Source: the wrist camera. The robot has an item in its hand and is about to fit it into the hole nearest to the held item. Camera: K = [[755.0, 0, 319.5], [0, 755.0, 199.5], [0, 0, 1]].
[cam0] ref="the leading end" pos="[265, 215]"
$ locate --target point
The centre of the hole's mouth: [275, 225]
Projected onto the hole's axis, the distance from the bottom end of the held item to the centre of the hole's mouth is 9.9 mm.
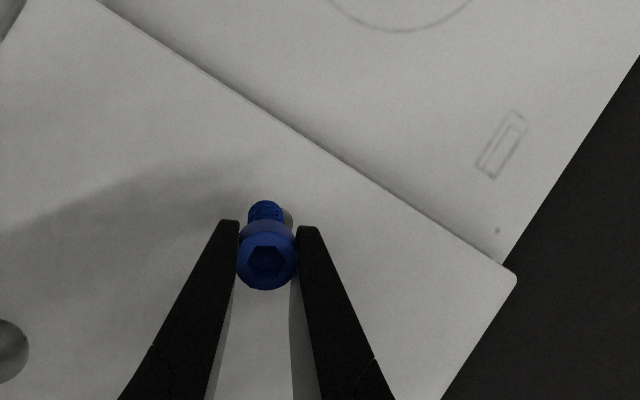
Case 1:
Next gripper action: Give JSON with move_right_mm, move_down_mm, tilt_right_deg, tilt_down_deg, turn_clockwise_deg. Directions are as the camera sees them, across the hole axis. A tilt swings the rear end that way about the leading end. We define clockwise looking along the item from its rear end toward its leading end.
{"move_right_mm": 5.4, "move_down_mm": 5.8, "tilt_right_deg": 15, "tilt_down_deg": -2, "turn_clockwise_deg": 0}
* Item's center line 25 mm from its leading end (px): [265, 255]
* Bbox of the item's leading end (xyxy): [247, 199, 282, 232]
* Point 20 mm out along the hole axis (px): [300, 250]
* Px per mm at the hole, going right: 3.8
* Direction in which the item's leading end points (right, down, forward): [-0.07, -0.30, 0.95]
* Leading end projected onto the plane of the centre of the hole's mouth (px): [254, 205]
